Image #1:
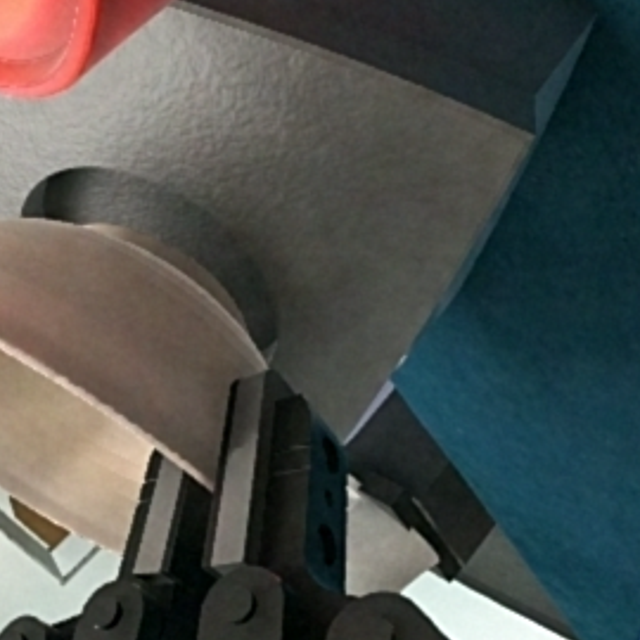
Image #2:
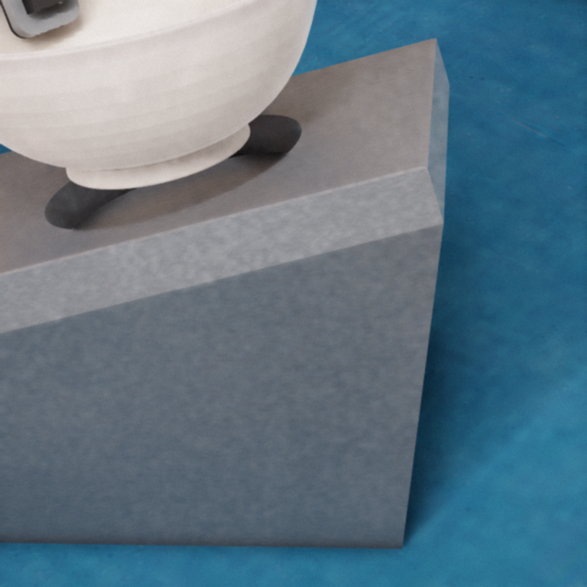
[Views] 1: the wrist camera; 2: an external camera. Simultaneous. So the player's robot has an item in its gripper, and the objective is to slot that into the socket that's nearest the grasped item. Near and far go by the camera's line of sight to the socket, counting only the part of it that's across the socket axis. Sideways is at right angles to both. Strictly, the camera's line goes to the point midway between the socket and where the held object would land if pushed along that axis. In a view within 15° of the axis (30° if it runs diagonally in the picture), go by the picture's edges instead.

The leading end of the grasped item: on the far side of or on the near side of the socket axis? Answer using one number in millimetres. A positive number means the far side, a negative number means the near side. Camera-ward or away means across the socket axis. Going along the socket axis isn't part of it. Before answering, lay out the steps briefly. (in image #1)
Image #1: leading end at [152, 303], socket at [141, 292]
Image #2: leading end at [159, 151], socket at [173, 169]
Let g be the gap along the axis, d the offset away from image #1's camera, and s the offset to the right in image #1
s ≈ 4.0 mm
In image #1 it looks 0.9 mm out along the axis: 0.81 g + 0.59 d - 0.01 s = 0.9
In image #2 it looks -2.4 mm across the axis (right is positive): 0.86 d + 0.5 s = -2.4
Solving: g = 4.9 mm, d = -5.1 mm
Answer: -5.1
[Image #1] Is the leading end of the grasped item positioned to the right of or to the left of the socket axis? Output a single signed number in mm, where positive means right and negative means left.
+4.0
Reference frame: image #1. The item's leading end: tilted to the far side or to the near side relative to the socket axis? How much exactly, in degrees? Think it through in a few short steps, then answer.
If it were straight, the item would be seen about 54° from end-on
It's seen about 61° from end-on
Its rear end leans 61 - 54 = 7° to the far side, so its leading end points to the near side
Answer: near side, 7 deg
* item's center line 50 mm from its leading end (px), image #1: [51, 463]
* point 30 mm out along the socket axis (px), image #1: [87, 374]
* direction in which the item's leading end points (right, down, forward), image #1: [0.42, -0.69, 0.59]
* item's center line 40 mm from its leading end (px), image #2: [129, 24]
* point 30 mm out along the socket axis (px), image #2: [141, 76]
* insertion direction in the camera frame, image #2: [0.29, 0.89, 0.36]
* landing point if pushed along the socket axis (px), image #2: [164, 166]
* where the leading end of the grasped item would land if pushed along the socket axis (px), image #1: [160, 291]
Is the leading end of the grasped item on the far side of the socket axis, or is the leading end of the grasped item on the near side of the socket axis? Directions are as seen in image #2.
far side
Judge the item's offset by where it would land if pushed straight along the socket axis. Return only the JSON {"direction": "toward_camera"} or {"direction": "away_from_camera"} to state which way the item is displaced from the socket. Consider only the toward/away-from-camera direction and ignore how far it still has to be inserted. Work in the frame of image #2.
{"direction": "away_from_camera"}
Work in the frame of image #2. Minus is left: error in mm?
-2.4 mm
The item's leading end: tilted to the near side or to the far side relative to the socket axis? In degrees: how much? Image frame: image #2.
far side, 3 deg
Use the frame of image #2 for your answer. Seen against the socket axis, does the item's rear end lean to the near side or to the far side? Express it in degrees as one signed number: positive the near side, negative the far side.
+3
